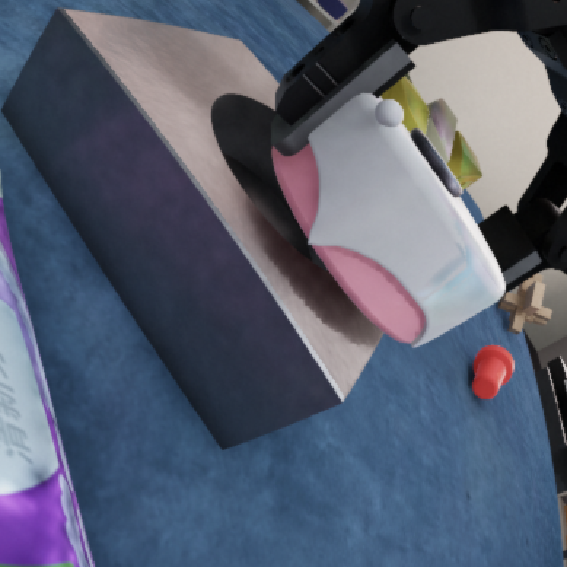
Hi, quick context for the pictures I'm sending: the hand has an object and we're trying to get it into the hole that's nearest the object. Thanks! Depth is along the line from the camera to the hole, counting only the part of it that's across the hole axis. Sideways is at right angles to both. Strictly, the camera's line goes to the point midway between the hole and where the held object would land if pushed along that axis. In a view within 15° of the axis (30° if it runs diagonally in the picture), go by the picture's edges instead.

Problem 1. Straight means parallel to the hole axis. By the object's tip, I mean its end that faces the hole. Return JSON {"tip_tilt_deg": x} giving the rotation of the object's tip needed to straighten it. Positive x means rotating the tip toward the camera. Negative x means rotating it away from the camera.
{"tip_tilt_deg": -5}
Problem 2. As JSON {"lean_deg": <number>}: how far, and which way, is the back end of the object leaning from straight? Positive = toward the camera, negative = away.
{"lean_deg": -5}
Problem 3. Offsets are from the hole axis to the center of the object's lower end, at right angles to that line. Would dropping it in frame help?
No
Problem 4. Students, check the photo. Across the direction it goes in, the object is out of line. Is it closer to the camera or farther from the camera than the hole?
Closer
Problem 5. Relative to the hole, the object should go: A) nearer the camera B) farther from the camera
B
